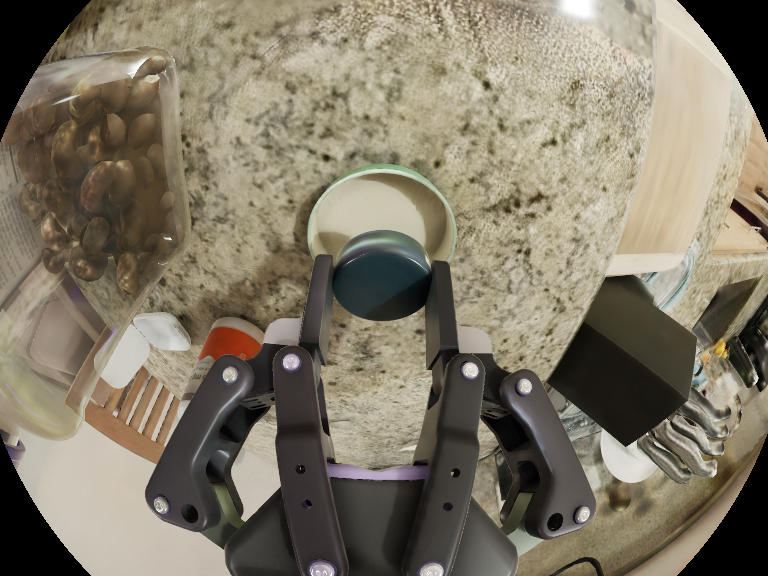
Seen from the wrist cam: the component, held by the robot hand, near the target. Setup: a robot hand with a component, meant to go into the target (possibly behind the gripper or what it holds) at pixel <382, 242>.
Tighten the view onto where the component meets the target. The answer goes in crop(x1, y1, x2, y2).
crop(240, 150, 480, 390)
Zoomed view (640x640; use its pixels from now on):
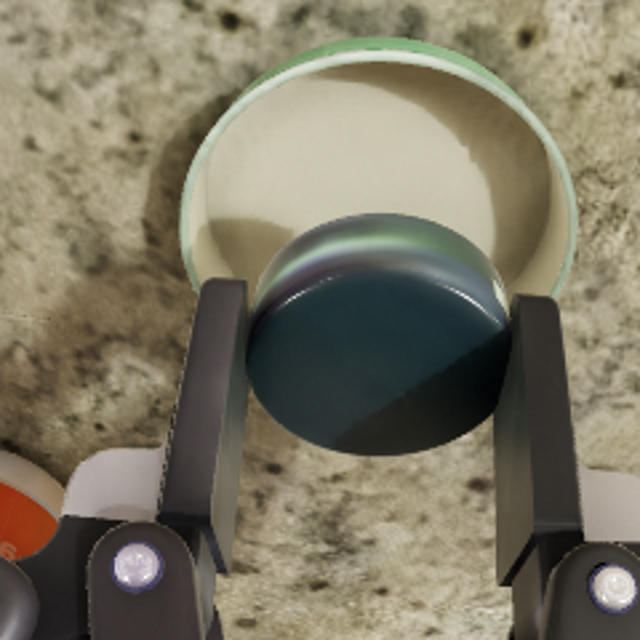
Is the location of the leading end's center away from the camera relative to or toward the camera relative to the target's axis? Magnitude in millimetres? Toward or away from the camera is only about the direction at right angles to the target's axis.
0.1 mm toward
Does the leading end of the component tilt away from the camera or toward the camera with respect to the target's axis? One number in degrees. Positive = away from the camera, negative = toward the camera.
-4
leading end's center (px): (380, 316)
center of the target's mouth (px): (378, 247)
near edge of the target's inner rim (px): (375, 61)
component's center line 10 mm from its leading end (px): (380, 361)
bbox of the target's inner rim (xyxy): [189, 62, 569, 388]
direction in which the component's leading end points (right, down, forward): [-0.02, -0.71, 0.70]
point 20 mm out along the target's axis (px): (380, 313)
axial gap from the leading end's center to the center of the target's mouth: 20.9 mm
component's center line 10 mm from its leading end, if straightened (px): (380, 357)
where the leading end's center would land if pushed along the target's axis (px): (378, 246)
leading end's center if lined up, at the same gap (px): (380, 316)
